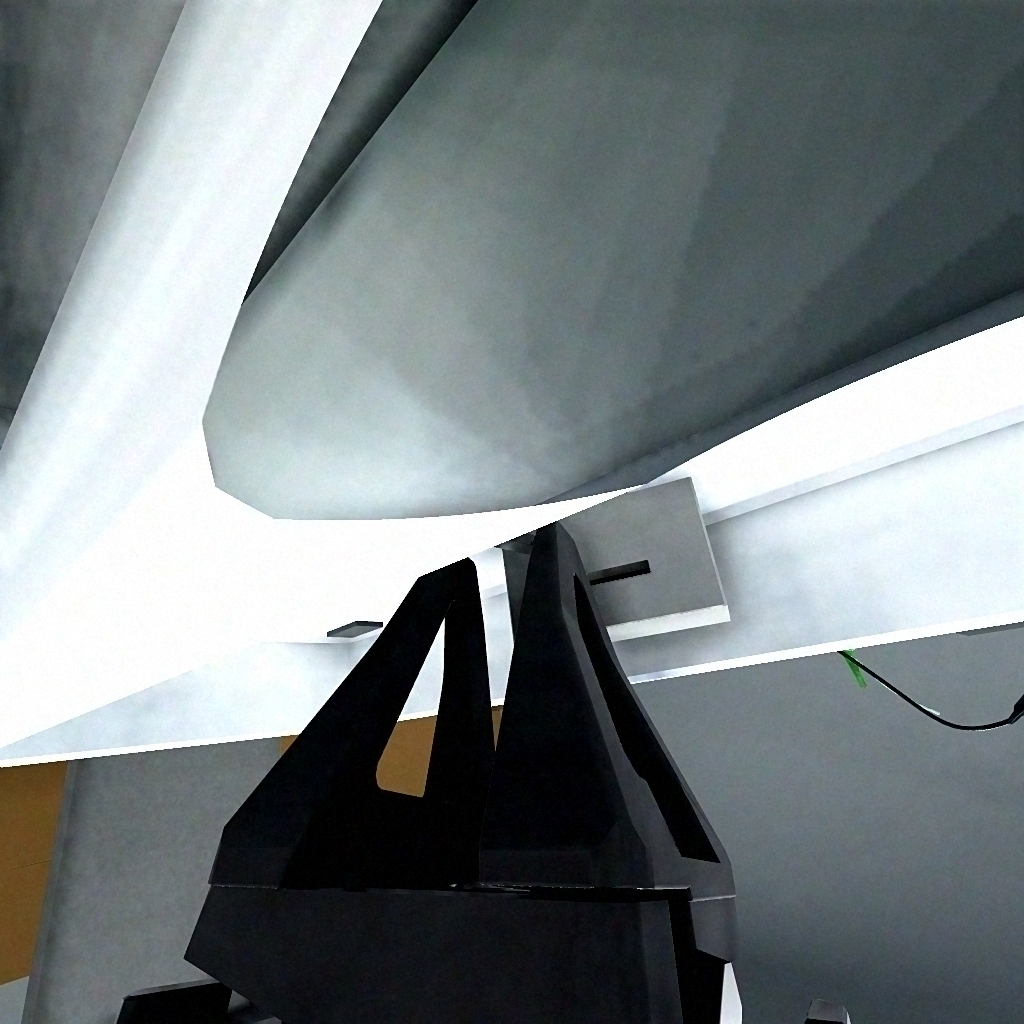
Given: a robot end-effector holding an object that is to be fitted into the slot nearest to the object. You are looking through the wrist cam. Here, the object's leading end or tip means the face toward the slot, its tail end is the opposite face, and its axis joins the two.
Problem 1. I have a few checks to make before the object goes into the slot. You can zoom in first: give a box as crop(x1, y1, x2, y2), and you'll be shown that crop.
crop(400, 420, 730, 750)
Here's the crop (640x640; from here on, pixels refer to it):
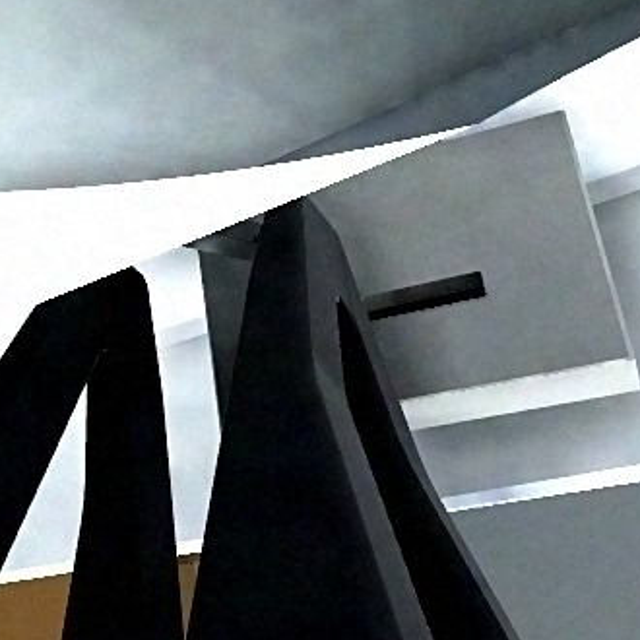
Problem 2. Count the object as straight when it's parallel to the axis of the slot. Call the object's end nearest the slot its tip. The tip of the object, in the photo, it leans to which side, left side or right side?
right
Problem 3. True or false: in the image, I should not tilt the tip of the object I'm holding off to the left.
False
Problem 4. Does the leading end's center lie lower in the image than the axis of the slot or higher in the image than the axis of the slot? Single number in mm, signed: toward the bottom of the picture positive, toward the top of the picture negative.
-8
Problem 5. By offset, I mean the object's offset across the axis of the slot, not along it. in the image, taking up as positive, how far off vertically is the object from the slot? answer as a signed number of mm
+8 mm
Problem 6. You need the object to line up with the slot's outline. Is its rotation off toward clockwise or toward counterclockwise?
It's off toward clockwise.
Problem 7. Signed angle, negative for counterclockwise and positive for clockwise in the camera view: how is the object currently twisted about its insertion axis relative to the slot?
26°
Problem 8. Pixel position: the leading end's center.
(215, 244)
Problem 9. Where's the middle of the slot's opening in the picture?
(378, 306)
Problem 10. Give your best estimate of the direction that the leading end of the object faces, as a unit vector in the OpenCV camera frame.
[0.45, 0.32, 0.84]
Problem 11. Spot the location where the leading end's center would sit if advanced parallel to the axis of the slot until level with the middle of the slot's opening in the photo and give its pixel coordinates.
(245, 263)
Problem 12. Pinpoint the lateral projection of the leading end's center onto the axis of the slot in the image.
(356, 289)
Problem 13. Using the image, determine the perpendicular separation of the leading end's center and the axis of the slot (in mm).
21
